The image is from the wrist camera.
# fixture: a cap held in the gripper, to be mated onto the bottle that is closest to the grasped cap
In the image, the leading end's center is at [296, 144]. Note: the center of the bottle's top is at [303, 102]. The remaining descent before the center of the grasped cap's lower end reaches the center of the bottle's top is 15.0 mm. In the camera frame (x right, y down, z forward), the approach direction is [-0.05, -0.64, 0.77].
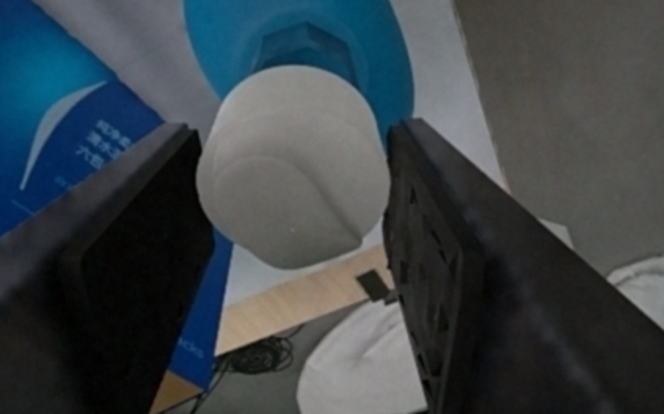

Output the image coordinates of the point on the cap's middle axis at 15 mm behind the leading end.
[294, 192]
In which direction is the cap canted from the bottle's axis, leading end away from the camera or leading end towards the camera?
towards
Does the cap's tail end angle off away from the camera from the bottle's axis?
yes
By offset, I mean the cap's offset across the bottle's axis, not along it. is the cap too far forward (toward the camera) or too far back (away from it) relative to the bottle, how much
too far back, 1.9 mm
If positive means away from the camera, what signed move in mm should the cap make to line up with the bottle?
-1.9 mm
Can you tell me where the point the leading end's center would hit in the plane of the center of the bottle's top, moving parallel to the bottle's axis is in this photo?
[296, 110]
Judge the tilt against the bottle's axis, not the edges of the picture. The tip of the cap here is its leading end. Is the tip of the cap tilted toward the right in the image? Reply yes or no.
yes
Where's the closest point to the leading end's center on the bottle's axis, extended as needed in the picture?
[305, 135]
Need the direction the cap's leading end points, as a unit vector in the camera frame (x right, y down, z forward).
[-0.01, -0.67, 0.75]
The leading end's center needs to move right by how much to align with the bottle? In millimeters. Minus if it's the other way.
1.7
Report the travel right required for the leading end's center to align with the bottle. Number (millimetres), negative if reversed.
1.7
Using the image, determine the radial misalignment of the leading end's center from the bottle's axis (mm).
2.6
